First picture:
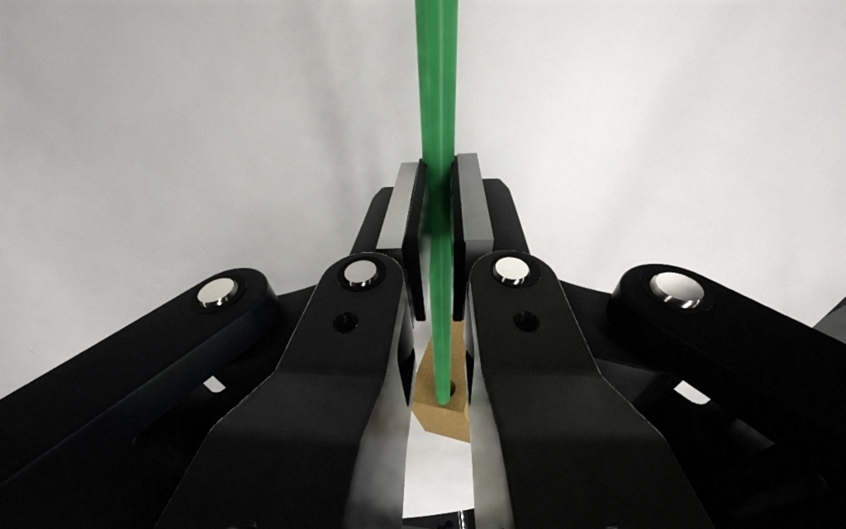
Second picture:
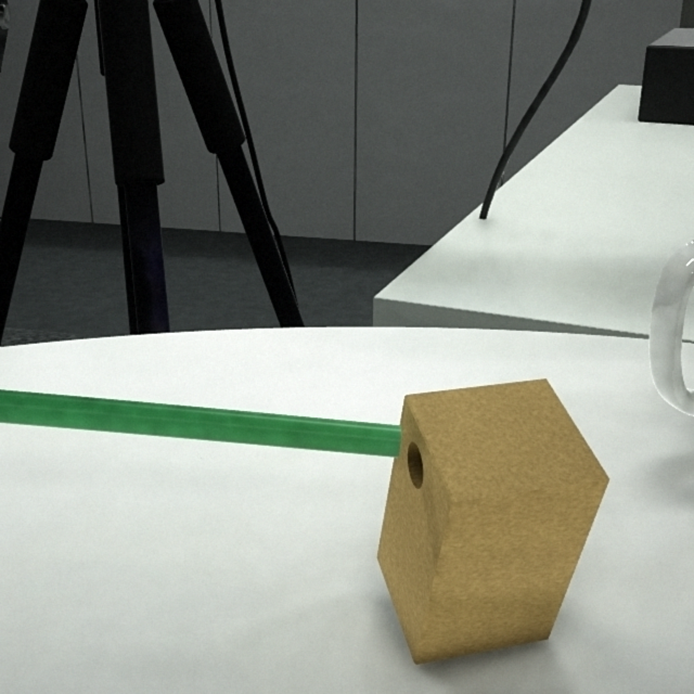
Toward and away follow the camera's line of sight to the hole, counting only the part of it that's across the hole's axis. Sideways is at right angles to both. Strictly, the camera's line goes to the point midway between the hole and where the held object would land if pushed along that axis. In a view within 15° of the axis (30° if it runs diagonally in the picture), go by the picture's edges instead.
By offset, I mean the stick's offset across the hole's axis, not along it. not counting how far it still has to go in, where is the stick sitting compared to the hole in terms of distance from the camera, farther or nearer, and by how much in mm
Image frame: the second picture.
nearer, 4 mm
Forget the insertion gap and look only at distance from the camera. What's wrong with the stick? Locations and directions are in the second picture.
Too close to the camera.
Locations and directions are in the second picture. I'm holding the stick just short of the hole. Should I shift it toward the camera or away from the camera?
I should shift it away from the camera.
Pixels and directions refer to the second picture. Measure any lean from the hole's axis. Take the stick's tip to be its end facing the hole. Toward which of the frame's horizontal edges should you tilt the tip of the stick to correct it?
Toward the top edge
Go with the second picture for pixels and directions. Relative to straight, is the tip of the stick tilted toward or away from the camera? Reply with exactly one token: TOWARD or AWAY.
TOWARD
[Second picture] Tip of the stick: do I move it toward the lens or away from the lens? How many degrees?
Away from the lens, 11°
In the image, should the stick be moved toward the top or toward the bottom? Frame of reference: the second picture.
Bottom
